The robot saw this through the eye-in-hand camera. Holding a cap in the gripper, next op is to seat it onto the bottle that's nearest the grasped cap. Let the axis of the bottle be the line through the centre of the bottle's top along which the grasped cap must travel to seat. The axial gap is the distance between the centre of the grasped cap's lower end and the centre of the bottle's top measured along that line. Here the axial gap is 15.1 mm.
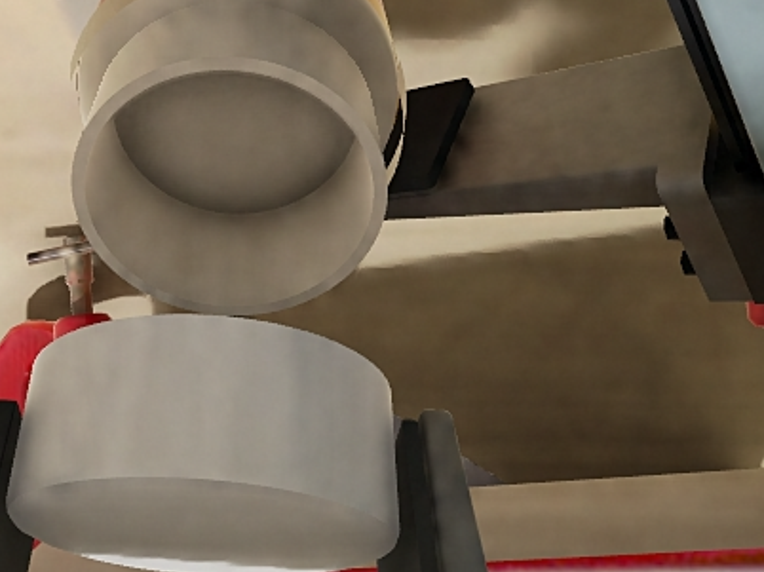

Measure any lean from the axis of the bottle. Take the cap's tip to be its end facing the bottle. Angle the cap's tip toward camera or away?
away
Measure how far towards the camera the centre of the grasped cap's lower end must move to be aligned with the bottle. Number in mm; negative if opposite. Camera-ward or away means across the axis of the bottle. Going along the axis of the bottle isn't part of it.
24.6
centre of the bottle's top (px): (227, 200)
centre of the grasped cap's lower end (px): (210, 394)
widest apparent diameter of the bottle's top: 319 px
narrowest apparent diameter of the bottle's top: 260 px
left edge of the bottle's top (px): (69, 188)
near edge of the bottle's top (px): (238, 55)
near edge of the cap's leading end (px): (216, 315)
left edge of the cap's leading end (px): (34, 381)
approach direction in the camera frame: [0.06, -0.54, 0.84]
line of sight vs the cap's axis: 69°
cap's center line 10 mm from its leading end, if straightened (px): (205, 450)
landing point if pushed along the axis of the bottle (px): (215, 322)
